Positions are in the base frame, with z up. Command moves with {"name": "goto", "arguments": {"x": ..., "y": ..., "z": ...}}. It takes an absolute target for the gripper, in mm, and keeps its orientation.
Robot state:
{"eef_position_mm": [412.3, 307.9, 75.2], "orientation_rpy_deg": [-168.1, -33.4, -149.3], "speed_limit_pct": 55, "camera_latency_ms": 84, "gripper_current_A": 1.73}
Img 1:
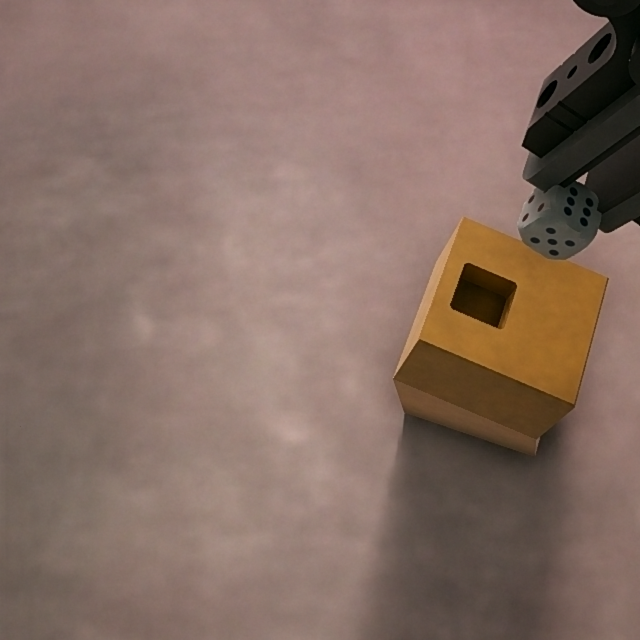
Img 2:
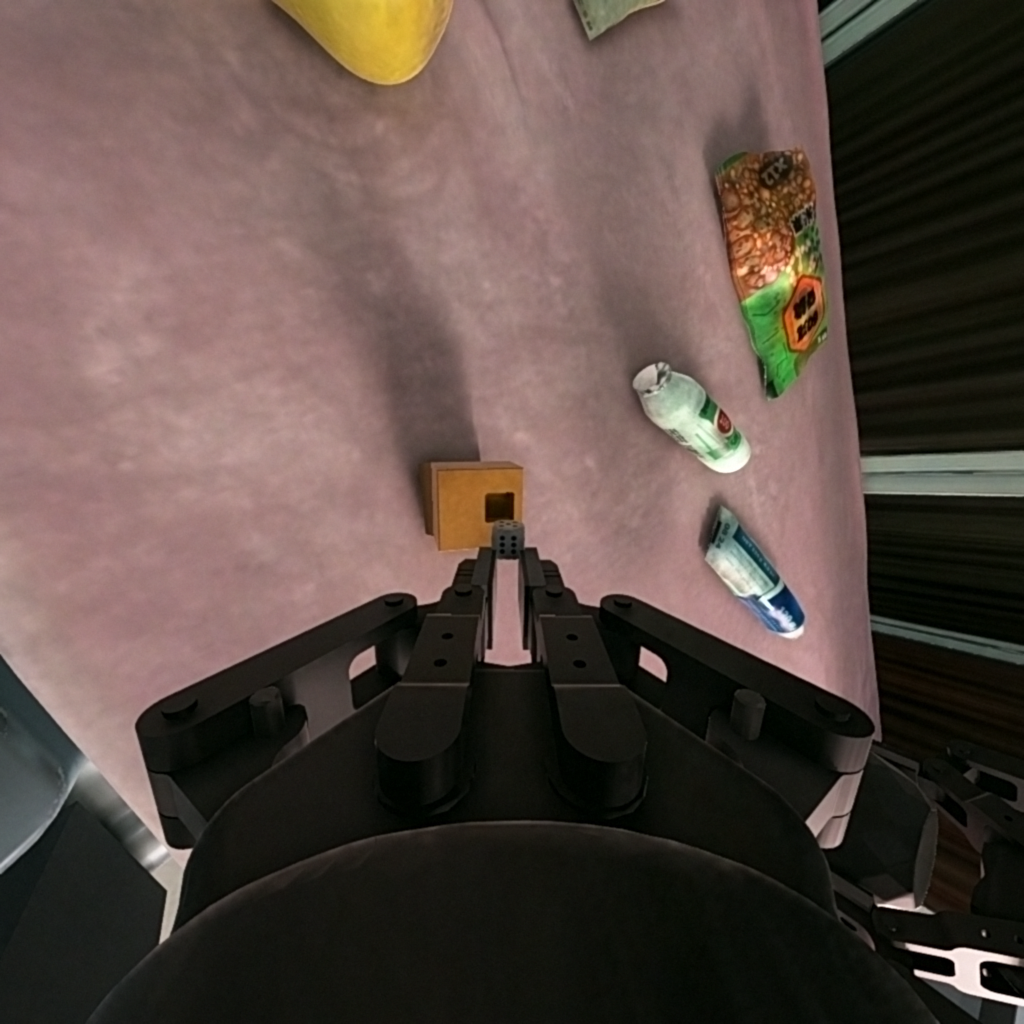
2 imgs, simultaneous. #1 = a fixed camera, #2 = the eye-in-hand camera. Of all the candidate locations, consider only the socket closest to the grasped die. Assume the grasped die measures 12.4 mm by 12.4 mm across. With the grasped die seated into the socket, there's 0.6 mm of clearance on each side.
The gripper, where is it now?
[412.3, 307.9, 75.2]
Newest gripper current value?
1.73 A
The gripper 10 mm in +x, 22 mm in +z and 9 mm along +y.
{"name": "goto", "arguments": {"x": 422.3, "y": 316.9, "z": 97.2}}
